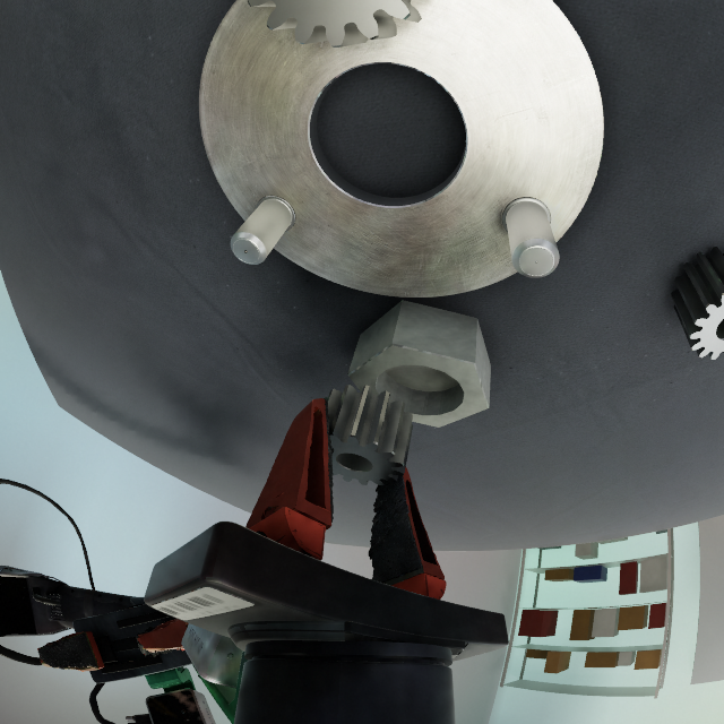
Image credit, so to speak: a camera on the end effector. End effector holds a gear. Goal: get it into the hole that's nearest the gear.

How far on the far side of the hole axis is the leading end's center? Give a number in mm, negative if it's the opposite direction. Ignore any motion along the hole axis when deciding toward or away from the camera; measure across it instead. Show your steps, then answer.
Leading end at x=367, y=414, hole at x=419, y=392
Gap along the axis ≈ 18.3 mm
Pushed straight in, it lands at x=376, y=382
Its miss has a component of 1.0 px nearer to the camera
Scale that way ≈ 1.12 px/mm
Offset = 1.0 / 1.12 = 0.9 mm
Final answer: -0.9

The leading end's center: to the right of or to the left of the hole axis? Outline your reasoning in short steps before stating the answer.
Leading end at x=367, y=414, hole at x=419, y=392
Gap along the axis ≈ 18.3 mm
Pushed straight in, it lands at x=376, y=382
Its miss has a component of 44.5 px to the left
Scale that way ≈ 2.07 px/mm
Offset = 44.5 / 2.07 = 21.5 mm
Final answer: left

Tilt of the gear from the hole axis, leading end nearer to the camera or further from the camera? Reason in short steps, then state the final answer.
Leading end at x=367, y=414
20 mm back along its center line: x=357, y=452
If it were straight, that would be at x=356, y=454
The difference has a component of 2.1 px nearer to the camera
At about 0.84 px/mm, that's 2.1 / 0.84 = 2.5 mm
Its back end leans asin(2.5 / 20) = 7° that way, so its leading end points further from the camera
Final answer: further

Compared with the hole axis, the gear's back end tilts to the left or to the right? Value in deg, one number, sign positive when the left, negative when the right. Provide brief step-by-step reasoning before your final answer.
Leading end at x=367, y=414
20 mm back along its center line: x=357, y=452
If it were straight, that would be at x=356, y=454
The difference has a component of 0.2 px to the right
At about 2.34 px/mm, that's 0.2 / 2.34 = 0.1 mm
Its back end leans asin(0.1 / 20) = 0° that way
Final answer: 0

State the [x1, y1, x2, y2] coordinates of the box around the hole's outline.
[375, 365, 463, 415]

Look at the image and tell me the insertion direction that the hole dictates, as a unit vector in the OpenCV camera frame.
[0.24, -0.78, 0.58]

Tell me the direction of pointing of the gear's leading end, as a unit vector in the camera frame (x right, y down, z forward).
[0.23, -0.70, 0.67]

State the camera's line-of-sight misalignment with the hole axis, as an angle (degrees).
57

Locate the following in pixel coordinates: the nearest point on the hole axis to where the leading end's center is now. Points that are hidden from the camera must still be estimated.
x=413, y=426
